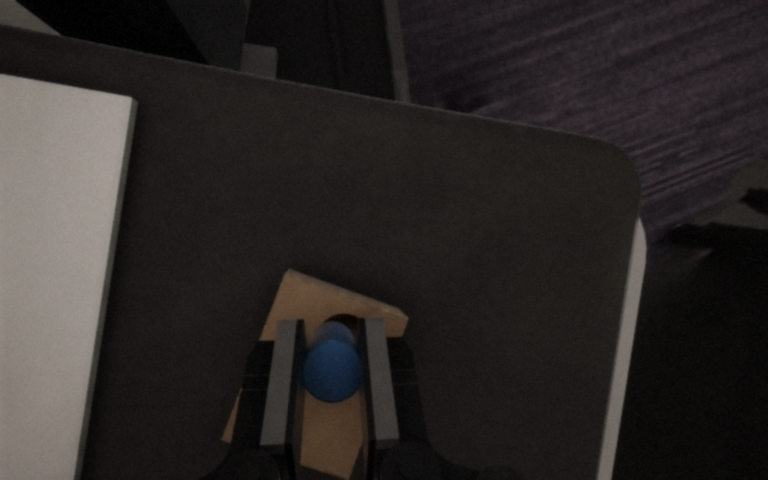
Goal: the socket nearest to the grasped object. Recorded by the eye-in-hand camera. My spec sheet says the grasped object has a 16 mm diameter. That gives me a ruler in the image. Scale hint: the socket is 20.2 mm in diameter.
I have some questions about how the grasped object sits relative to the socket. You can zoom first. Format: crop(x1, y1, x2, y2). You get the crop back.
crop(250, 290, 400, 440)
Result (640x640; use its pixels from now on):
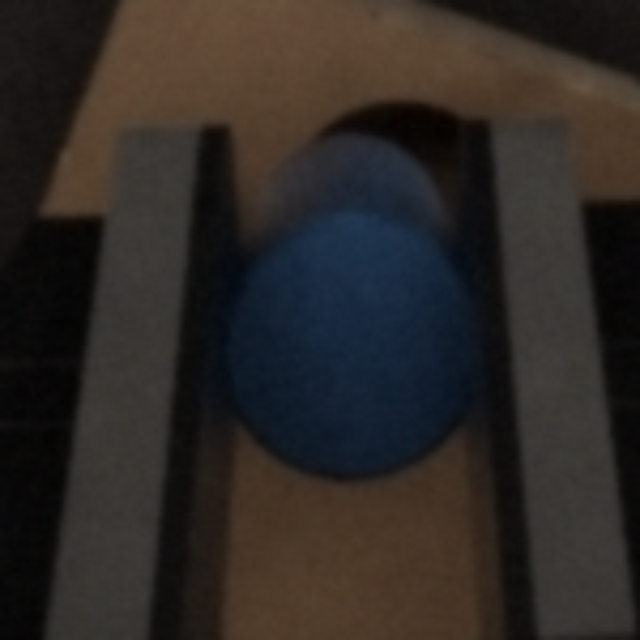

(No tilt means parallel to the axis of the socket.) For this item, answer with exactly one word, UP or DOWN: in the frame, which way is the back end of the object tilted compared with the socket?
UP

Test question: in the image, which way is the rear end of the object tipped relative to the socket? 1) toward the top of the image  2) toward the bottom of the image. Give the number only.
1

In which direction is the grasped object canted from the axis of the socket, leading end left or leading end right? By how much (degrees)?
0°
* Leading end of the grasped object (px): [348, 228]
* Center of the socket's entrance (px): [398, 217]
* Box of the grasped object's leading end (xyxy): [252, 133, 443, 323]
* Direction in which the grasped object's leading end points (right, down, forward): [-0.12, 0.07, 0.99]
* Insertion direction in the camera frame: [-0.12, -0.02, 0.99]
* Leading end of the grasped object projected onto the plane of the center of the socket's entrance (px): [348, 220]
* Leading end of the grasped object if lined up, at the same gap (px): [399, 225]
